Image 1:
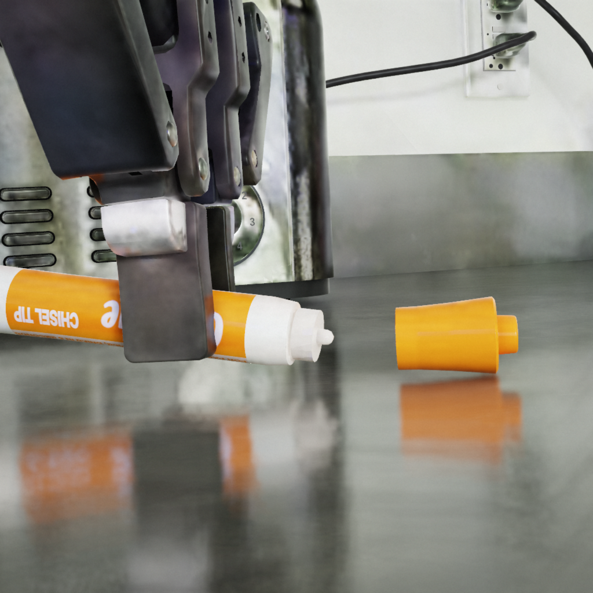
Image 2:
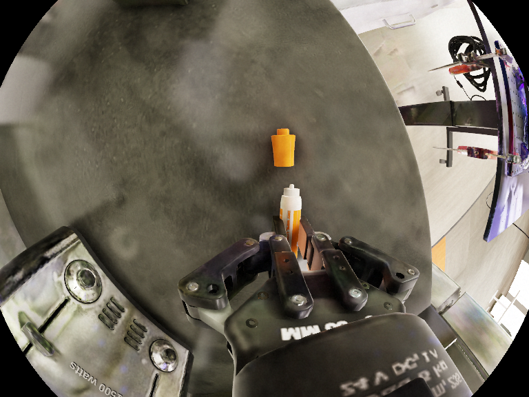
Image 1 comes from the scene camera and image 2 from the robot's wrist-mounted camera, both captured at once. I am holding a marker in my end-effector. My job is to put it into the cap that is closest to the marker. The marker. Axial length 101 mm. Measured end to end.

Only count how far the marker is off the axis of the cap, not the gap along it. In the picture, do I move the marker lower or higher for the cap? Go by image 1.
Move it lower in the picture.

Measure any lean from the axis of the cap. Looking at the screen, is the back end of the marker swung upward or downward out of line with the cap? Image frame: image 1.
upward

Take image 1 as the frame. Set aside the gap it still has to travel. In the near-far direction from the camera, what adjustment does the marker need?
Move it farther from the camera.

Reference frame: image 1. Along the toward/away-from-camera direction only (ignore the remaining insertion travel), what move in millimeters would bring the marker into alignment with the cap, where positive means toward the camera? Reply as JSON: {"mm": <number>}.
{"mm": -6.2}

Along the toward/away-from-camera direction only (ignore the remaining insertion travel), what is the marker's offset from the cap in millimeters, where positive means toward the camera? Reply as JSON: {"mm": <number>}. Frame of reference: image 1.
{"mm": 6.2}

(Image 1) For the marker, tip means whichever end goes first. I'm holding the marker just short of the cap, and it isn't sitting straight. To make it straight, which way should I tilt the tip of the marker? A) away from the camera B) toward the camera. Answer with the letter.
A

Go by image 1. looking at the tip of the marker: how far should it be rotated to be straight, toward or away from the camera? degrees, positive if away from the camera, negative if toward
+3.7°
